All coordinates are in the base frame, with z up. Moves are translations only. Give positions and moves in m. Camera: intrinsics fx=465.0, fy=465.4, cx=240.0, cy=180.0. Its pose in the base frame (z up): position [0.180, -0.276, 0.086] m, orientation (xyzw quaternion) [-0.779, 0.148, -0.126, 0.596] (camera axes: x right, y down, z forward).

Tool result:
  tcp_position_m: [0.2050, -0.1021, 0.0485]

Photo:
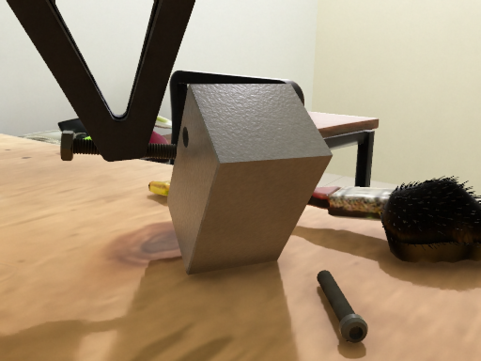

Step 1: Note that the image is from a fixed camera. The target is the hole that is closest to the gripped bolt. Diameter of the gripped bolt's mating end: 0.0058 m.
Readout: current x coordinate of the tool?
0.2050 m

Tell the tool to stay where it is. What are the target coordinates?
[0.2050, -0.1021, 0.0485]
